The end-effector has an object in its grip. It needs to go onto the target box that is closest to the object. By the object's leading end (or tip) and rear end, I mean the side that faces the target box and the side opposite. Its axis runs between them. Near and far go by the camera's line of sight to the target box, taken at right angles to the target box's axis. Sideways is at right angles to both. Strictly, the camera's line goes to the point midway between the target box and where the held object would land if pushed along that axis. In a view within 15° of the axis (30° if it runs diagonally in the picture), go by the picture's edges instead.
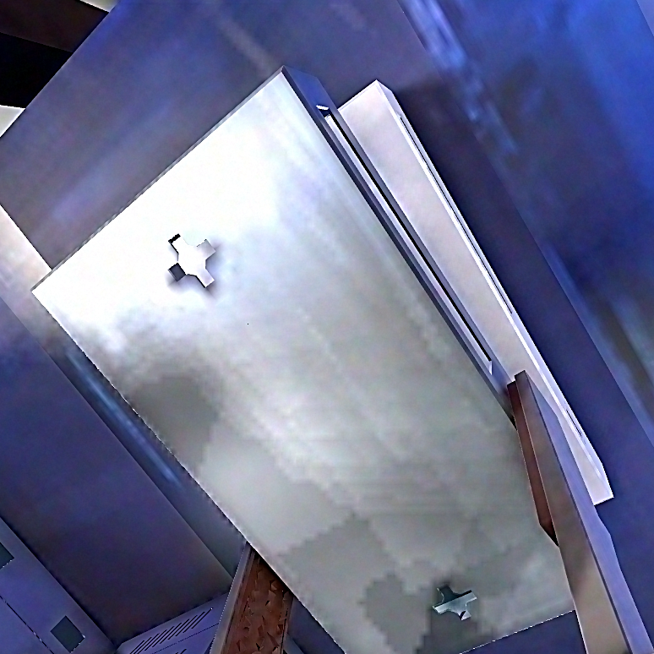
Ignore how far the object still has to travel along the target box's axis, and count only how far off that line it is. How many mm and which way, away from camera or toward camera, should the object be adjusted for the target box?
5.9 mm toward the camera.
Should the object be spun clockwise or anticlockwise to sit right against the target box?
clockwise
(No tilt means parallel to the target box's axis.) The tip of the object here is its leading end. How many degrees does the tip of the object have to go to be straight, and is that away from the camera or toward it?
2°, away from the camera
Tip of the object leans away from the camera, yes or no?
No
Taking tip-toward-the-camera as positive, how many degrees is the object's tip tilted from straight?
2 degrees
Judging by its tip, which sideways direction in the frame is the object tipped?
Left
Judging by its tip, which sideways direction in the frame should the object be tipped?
Right
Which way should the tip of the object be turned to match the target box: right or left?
Right
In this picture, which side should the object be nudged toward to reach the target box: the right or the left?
It should be nudged toward the right.
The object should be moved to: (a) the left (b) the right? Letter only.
b
